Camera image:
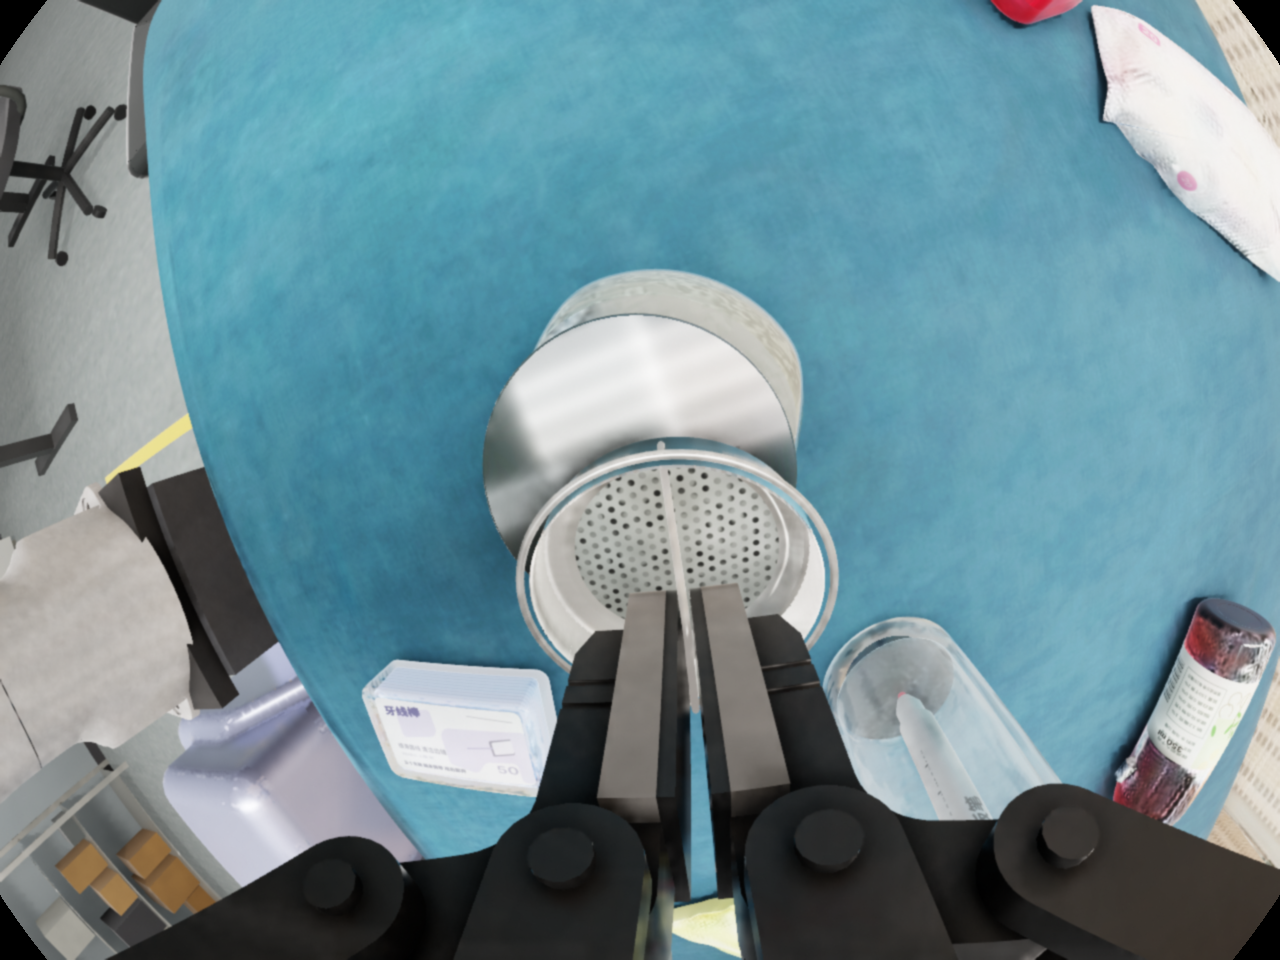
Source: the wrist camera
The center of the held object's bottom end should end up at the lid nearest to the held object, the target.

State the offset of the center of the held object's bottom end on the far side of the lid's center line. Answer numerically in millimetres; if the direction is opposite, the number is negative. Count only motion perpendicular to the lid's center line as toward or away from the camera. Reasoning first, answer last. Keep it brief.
Leading end at (676, 554), lid at (634, 478)
Gap along the axis ≈ 12.7 mm
Pushed straight on, it lands at (679, 531)
Its miss has a component of 40.8 px away from the camera
Scale that way ≈ 4.88 px/mm
Offset = 40.8 / 4.88 = 8.4 mm
So: 8.4
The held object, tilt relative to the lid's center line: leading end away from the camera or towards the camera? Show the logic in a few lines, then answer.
Leading end at (676, 554)
10 mm back along its center line: (677, 589)
If it were straight, that would be at (674, 577)
The difference has a component of 11.7 px away from the camera
At about 5.7 px/mm, that's 11.7 / 5.7 = 2.1 mm
Its tail end leans asin(2.1 / 10) = 12° that way, so its leading end points towards the camera
So: Towards
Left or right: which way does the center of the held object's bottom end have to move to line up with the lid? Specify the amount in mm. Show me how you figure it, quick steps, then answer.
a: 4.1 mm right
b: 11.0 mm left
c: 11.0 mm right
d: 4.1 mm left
Leading end at (676, 554), lid at (634, 478)
Gap along the axis ≈ 12.7 mm
Pushed straight on, it lands at (679, 531)
Its miss has a component of 56.1 px right
Scale that way ≈ 5.09 px/mm
Offset = 56.1 / 5.09 = 11.0 mm
So: b
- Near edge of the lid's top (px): (672, 316)
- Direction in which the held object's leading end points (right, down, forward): [0.05, -0.44, 0.90]
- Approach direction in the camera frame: [0.10, -0.23, 0.97]
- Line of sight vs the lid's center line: 15°
